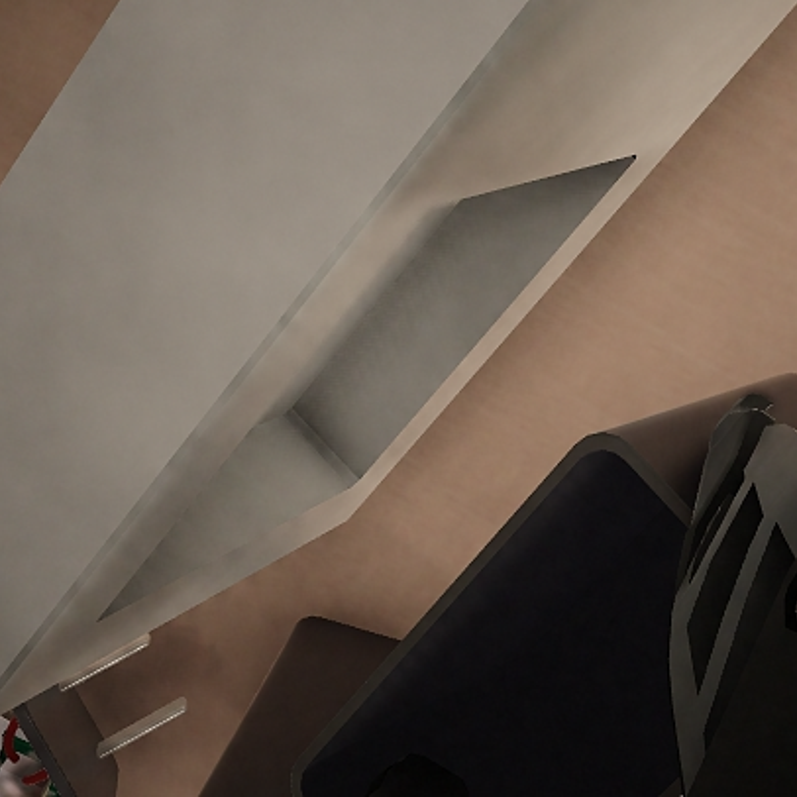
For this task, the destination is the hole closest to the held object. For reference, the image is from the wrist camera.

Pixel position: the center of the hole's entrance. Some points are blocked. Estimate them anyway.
(384, 373)
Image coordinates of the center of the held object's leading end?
(548, 558)
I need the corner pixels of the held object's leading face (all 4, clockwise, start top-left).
(594, 421), (787, 362), (516, 654), (280, 777)
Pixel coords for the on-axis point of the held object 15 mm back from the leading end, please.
(641, 663)
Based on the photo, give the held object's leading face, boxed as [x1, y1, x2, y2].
[280, 362, 787, 777]
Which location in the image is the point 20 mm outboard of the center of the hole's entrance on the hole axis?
(509, 504)
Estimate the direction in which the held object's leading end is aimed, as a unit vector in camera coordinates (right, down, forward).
[-0.65, -0.71, 0.27]
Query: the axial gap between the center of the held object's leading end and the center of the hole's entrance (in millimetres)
27.2 mm
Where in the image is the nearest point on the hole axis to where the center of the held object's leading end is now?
(554, 552)
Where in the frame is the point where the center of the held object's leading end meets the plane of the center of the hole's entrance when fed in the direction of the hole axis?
(377, 379)
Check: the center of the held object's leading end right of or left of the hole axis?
left
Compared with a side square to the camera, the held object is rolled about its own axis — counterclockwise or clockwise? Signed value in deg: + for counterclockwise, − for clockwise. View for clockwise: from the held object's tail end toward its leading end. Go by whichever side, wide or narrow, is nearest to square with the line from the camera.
29
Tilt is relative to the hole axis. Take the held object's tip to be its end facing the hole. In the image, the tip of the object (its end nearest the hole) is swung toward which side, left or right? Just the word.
right
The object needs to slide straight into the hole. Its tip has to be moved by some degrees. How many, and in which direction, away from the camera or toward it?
7 degrees, toward the camera.
